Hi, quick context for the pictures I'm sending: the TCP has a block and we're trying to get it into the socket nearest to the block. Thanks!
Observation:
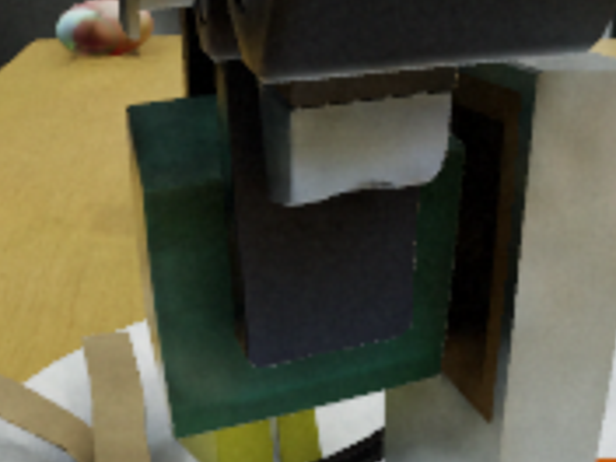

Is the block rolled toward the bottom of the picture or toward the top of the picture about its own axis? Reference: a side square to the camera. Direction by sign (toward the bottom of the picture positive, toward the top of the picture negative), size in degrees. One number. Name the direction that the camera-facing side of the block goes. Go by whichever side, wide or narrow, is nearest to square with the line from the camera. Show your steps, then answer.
Across its leading end, its midline runs from x=408, y=322 to x=427, y=104
Square to the camera, that would run from x=439, y=346 to x=396, y=97
So it's rolled about 34° toward the bottom of the picture
=> 34

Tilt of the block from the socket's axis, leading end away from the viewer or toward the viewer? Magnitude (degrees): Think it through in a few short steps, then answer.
If it were straight, the block would be seen about 67° from end-on
It's seen about 67° from end-on
Its back end leans 67 - 67 = 0°
=> 0°

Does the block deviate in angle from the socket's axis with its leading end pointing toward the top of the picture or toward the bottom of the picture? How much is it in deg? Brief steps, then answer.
Leading end at x=416, y=222
30 mm back along its center line: x=215, y=255
If it were straight, that would be at x=214, y=245
The difference has a component of 11.0 px toward the bottom of the picture
At about 7.49 px/mm, that's 11.0 / 7.49 = 1.5 mm
Its back end leans asin(1.5 / 30) = 3° that way, so its leading end points toward the top of the picture
=> Up, 3°

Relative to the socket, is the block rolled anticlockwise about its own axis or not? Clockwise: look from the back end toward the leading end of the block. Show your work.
Across its leading end, its midline runs from x=408, y=322 to x=427, y=104
Matched to the socket, that would run from x=417, y=332 to x=417, y=97
So it's rolled about 10° clockwise
=> No

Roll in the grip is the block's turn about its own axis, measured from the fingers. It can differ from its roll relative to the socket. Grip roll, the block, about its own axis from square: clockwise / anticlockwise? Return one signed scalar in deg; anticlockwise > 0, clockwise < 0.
-2

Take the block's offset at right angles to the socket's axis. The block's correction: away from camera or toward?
Toward the camera.

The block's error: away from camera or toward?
Away from the camera.
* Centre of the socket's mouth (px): x=446, y=228
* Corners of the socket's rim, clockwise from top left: x=413, y=80, x=505, y=125, x=482, y=388, x=403, y=303
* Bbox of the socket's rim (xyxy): [403, 80, 505, 388]
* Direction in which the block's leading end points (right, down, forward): [0.86, -0.13, 0.49]
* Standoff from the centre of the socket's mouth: 3.1 mm
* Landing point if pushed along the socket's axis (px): x=436, y=219
